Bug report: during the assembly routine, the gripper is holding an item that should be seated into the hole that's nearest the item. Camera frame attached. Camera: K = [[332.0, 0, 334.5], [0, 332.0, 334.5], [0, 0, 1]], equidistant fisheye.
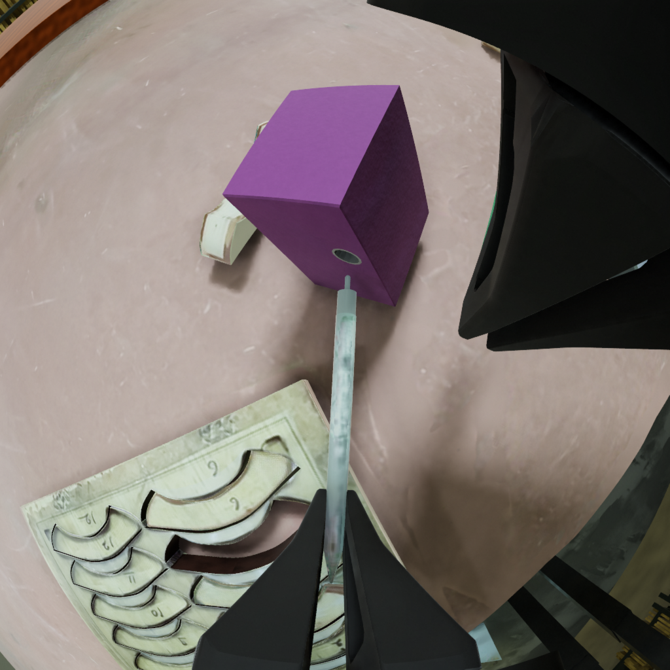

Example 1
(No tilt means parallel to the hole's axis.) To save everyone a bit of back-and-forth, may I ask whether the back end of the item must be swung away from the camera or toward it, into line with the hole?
Away
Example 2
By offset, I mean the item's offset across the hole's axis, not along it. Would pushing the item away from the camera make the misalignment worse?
Yes
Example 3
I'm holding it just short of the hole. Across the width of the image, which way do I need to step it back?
To the left.
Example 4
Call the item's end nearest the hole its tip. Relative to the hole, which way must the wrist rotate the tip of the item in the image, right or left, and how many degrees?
Right, 18 degrees
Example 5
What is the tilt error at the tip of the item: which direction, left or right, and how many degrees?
Left, 18°
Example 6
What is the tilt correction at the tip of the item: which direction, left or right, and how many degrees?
Right, 18°
